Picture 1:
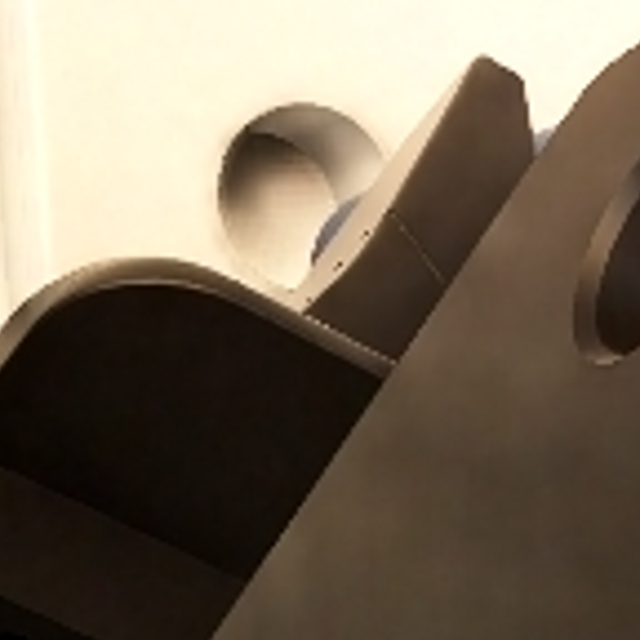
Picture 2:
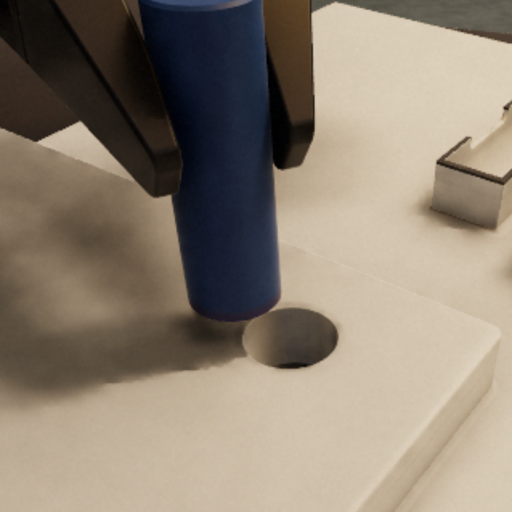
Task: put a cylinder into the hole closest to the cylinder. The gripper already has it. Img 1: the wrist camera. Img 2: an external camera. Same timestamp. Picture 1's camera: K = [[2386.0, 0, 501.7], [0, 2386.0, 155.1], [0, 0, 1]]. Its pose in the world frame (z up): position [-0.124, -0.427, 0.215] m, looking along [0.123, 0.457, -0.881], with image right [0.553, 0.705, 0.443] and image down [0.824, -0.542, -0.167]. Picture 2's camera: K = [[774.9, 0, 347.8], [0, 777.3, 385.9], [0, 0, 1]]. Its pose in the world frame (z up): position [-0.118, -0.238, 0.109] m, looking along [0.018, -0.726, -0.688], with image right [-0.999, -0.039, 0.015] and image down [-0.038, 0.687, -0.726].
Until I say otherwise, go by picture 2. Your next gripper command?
Move the cylinder 9.0 mm right and 2.7 mm closer to the camera. Then slide it straight in.
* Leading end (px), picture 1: (393, 280)
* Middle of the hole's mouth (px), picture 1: (309, 196)
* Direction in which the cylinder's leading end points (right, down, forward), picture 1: [-0.44, 0.15, 0.88]
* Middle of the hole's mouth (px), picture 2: (290, 336)
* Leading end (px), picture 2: (235, 295)
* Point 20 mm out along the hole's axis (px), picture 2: (285, 240)
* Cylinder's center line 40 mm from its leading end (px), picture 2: (207, 58)
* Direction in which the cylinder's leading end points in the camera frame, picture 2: [0.00, 0.73, 0.68]
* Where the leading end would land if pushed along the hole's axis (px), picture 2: (239, 330)
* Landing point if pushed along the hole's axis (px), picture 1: (358, 290)
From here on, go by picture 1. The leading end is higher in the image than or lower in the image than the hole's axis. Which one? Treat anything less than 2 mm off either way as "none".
Lower
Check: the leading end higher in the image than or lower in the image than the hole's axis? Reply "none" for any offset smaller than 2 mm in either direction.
Lower
